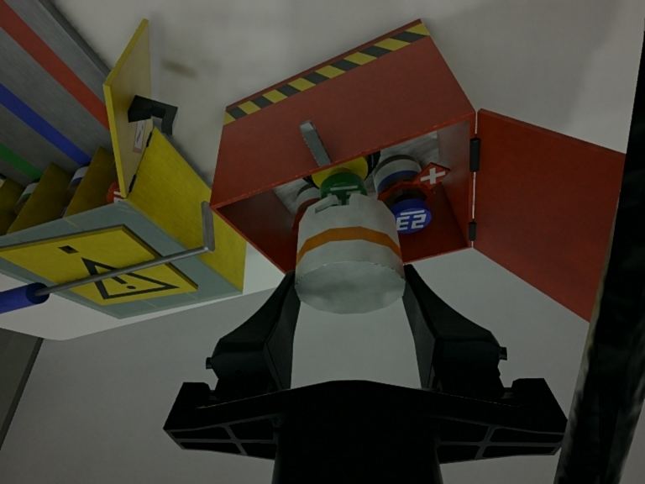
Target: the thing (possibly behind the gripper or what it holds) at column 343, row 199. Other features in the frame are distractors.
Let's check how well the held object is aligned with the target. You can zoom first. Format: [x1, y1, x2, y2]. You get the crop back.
[250, 120, 430, 300]
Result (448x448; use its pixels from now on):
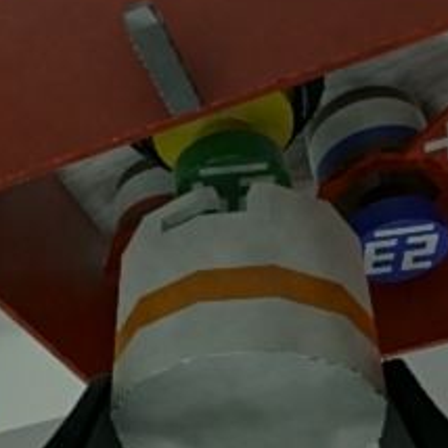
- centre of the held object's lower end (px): [240, 267]
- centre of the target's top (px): [233, 197]
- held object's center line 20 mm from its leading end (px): [243, 327]
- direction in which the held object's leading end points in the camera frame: [0.01, -0.80, 0.61]
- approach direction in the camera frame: [-0.07, -0.83, 0.56]
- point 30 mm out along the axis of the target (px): [246, 285]
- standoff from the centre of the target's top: 20.5 mm
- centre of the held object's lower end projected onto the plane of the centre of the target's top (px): [232, 209]

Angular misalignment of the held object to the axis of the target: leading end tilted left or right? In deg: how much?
right, 4.4 degrees

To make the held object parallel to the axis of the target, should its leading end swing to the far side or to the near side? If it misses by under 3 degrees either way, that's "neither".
near side

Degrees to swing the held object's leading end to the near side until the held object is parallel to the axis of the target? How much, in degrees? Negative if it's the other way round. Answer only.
3.9

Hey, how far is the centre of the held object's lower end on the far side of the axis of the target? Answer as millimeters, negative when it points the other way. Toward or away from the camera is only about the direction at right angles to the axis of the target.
5.0

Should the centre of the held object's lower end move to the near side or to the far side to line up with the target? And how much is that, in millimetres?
near side, 5.0 mm
